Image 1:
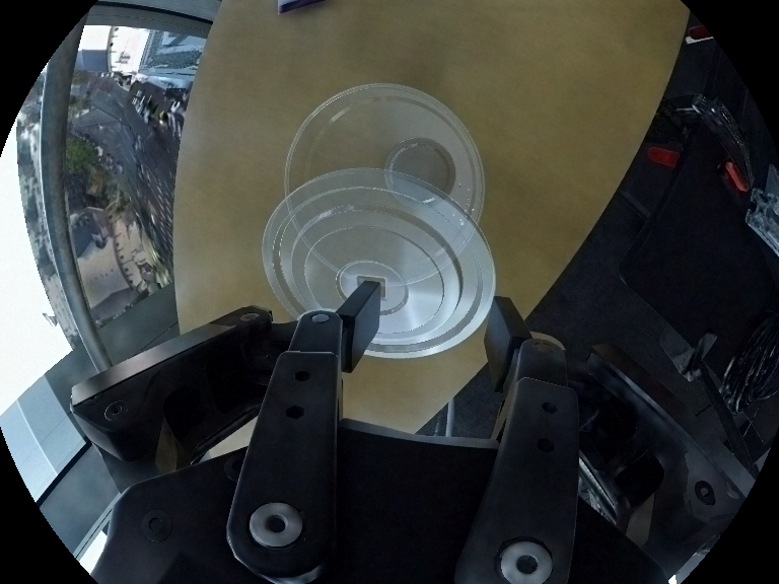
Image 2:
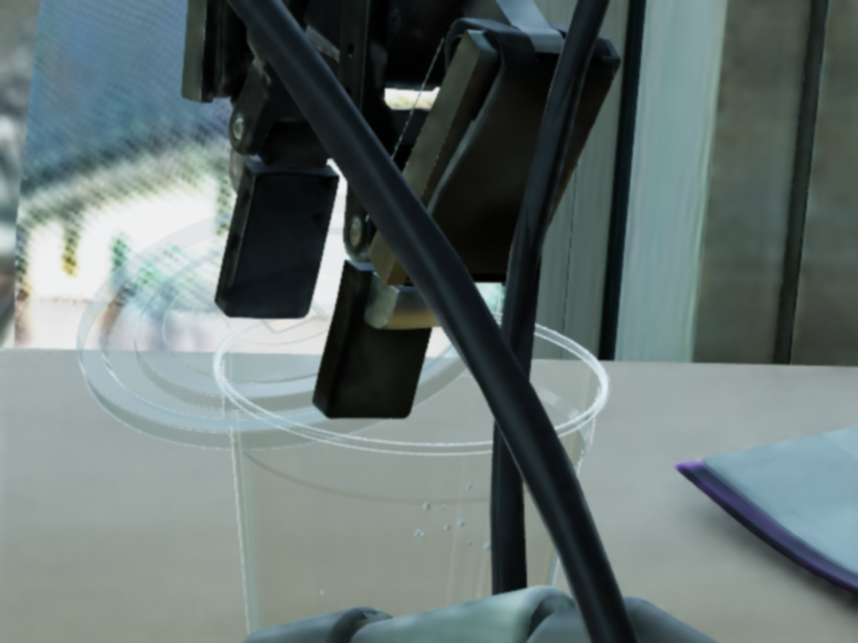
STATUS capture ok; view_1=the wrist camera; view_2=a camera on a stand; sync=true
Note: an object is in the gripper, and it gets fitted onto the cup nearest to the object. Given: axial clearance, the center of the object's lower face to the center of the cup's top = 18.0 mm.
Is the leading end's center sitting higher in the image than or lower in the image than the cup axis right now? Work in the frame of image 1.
Lower
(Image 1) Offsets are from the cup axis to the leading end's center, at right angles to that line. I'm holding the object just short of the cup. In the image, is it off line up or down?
down
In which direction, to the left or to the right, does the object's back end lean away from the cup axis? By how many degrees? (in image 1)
5° right
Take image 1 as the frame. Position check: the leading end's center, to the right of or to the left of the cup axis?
Right
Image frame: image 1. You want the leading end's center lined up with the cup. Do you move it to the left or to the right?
Left
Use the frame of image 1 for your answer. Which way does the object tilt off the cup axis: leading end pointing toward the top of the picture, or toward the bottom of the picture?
Up
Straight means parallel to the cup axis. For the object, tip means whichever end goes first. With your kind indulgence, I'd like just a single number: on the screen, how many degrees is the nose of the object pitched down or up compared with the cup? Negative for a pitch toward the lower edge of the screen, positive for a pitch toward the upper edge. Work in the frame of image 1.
+16°
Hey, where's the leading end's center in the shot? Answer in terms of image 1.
[373, 281]
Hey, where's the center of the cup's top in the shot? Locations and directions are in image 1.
[373, 188]
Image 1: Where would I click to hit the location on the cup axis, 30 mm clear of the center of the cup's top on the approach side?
[345, 199]
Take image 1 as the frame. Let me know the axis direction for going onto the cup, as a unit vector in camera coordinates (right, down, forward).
[0.27, -0.45, 0.85]
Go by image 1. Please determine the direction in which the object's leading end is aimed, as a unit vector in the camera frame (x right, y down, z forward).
[0.18, -0.68, 0.71]
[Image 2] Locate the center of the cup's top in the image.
[411, 368]
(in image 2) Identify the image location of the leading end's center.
[291, 325]
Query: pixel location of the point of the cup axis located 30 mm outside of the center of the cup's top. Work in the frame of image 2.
[419, 251]
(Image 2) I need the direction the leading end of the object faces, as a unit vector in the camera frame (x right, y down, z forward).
[0.14, 0.83, 0.54]
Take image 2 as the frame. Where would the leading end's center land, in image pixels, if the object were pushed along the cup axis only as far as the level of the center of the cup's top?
[287, 397]
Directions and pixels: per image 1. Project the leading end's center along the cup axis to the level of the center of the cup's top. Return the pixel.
[385, 266]
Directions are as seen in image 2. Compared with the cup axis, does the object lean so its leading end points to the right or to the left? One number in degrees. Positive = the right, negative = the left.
12
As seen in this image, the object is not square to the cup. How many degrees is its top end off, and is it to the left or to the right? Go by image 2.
12 degrees, to the left
